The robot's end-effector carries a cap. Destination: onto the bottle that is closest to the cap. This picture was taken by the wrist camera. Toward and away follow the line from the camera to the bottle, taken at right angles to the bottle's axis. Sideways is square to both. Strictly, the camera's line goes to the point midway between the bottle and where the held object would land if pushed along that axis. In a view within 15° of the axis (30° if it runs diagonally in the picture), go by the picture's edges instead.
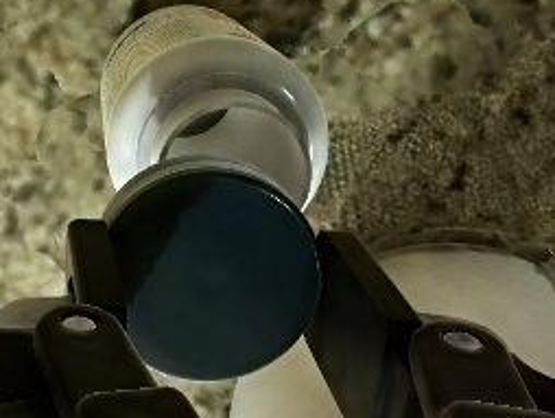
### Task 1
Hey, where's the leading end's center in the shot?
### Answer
(198, 255)
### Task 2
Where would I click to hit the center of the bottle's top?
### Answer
(233, 177)
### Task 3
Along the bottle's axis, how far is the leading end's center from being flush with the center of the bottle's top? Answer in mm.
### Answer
18.4 mm
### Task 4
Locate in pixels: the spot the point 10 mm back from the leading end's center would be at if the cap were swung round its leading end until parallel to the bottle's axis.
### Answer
(205, 275)
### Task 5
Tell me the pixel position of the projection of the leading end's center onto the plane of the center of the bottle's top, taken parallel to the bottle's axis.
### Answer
(187, 223)
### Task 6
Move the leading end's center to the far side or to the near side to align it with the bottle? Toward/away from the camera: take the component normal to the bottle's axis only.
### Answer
Near side
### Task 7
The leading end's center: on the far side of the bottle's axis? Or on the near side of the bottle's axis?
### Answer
Far side
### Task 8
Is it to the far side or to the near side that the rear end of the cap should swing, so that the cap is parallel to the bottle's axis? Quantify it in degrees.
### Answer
0.6° to the near side
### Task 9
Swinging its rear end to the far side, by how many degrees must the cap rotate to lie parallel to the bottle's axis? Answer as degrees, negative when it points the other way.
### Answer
-0.6
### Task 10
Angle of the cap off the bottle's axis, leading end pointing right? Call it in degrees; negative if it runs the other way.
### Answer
-0.8
